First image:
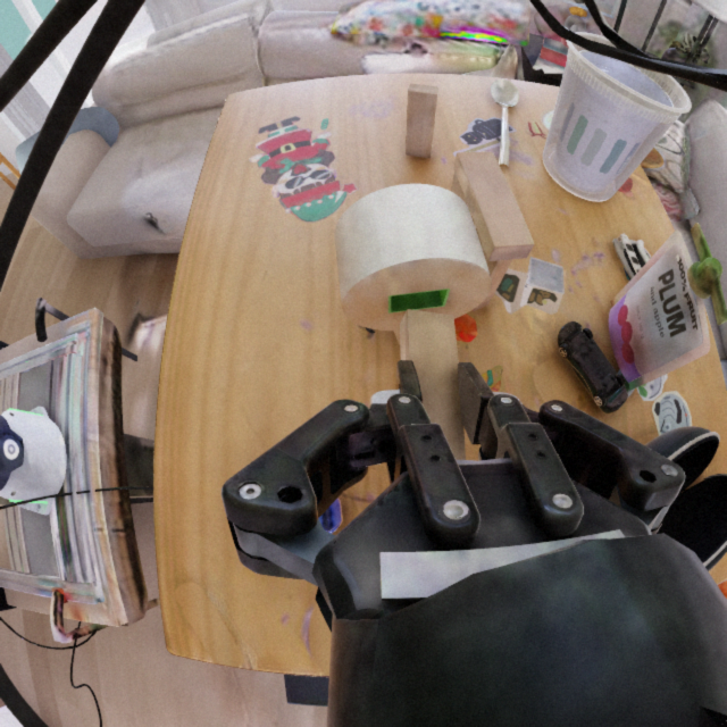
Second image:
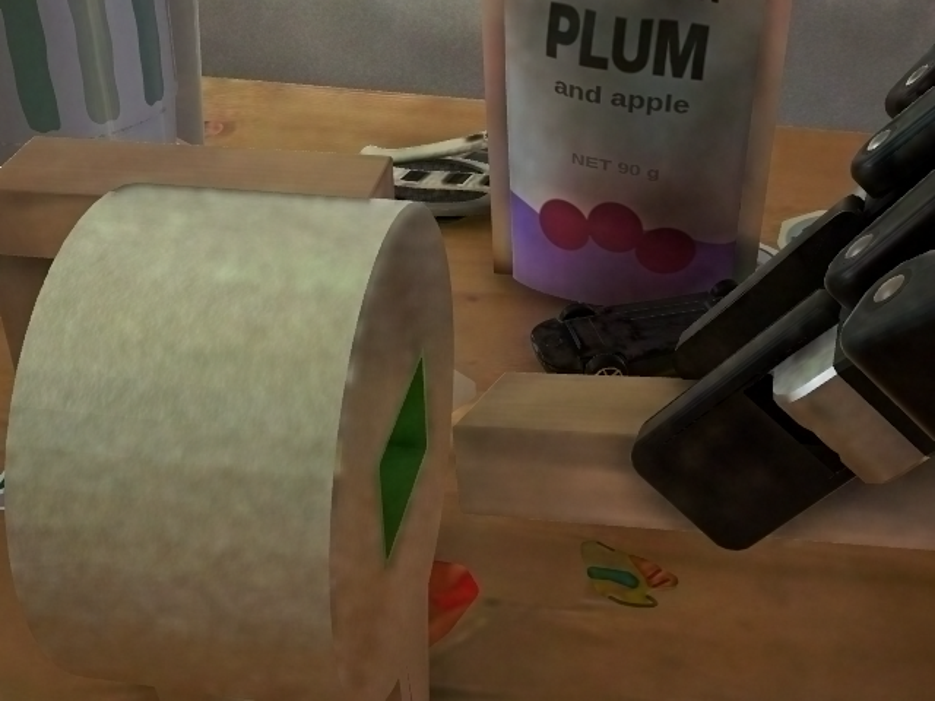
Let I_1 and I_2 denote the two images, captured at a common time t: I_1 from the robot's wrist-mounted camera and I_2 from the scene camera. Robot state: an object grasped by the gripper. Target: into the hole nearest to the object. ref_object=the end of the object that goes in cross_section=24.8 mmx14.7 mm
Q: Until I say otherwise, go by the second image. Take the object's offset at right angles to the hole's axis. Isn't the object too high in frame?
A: Yes
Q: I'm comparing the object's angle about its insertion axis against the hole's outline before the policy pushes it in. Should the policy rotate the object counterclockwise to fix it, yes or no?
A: Yes.
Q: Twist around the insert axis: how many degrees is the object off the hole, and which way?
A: 14°, clockwise
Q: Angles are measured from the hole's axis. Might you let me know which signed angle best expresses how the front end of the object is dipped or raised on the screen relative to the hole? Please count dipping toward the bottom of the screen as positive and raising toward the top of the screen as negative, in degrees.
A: +2°
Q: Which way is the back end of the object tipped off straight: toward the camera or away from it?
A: The back end is tipped toward the camera.
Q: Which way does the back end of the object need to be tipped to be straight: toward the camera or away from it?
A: The back end needs to be tipped away from the camera.
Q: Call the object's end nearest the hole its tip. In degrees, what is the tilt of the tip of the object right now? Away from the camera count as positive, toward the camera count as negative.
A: +11°
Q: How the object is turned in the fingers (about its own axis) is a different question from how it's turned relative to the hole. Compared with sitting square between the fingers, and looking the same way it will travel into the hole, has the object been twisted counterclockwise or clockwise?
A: clockwise
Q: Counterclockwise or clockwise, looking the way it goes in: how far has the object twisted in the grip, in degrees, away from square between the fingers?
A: clockwise, 10 degrees
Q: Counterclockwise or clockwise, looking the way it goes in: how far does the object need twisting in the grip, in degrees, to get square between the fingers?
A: counterclockwise, 10 degrees
